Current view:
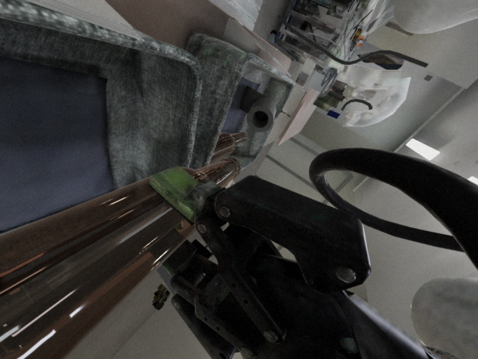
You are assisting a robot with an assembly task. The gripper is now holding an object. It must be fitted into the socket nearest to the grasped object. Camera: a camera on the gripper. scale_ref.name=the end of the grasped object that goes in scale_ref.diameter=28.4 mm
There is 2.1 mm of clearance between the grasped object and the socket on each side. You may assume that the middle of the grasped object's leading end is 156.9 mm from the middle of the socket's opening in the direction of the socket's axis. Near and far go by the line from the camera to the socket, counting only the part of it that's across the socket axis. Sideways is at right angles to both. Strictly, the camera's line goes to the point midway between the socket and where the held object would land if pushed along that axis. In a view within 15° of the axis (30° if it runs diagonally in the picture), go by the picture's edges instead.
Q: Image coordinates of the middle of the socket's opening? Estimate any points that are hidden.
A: (259, 119)
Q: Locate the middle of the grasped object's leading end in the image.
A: (232, 166)
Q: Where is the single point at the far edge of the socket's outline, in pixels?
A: (256, 127)
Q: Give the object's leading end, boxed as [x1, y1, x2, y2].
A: [223, 156, 241, 176]
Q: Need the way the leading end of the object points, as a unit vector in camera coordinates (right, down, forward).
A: [0.40, -0.35, 0.85]
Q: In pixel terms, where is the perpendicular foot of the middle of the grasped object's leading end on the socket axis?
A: (239, 166)
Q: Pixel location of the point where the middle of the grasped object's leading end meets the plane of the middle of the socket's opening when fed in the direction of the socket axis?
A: (254, 120)
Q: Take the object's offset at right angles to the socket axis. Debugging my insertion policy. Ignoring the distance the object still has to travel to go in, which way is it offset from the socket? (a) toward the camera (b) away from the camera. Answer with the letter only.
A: b
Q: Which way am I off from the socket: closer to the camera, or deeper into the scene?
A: Deeper into the scene.
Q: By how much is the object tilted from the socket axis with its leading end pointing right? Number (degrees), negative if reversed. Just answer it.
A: 15
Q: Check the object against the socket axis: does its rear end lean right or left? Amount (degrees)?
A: 15 degrees left
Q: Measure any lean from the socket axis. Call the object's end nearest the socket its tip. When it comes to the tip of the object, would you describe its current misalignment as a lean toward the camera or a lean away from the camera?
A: Away
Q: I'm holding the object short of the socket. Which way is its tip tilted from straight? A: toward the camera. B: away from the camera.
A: B
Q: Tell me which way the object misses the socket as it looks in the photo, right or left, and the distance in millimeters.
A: Left, 8.6 millimeters
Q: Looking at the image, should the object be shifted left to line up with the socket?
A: No
